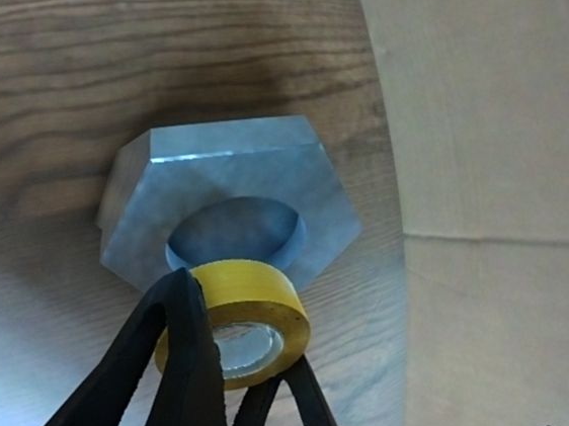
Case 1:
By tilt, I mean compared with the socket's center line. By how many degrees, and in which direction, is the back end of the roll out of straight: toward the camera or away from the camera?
9°, toward the camera

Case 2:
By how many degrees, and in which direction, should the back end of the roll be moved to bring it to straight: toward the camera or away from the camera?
9°, away from the camera

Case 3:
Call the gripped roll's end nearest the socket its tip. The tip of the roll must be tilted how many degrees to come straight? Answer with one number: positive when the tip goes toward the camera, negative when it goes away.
+9°

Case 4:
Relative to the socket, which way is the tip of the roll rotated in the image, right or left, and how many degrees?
Left, 4 degrees

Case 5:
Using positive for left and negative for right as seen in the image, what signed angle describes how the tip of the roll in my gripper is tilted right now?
4°

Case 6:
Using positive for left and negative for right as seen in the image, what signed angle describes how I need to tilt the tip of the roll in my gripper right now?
-4°

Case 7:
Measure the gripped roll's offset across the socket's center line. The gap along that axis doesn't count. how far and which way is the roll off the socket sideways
9.7 mm left
